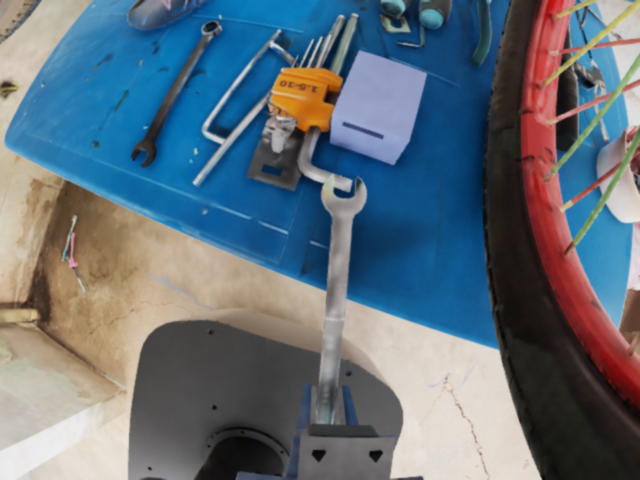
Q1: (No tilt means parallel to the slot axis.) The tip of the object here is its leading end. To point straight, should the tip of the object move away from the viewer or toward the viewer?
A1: away

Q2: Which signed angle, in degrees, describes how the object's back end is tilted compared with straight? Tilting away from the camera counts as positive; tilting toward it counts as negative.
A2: +3°

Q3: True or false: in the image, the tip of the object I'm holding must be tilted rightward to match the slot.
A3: True

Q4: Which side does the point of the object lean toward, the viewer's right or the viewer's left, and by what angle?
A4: The viewer's left, 15°

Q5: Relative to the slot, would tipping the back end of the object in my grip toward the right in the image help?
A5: No

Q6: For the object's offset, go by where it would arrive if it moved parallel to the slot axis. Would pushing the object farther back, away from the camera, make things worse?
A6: No
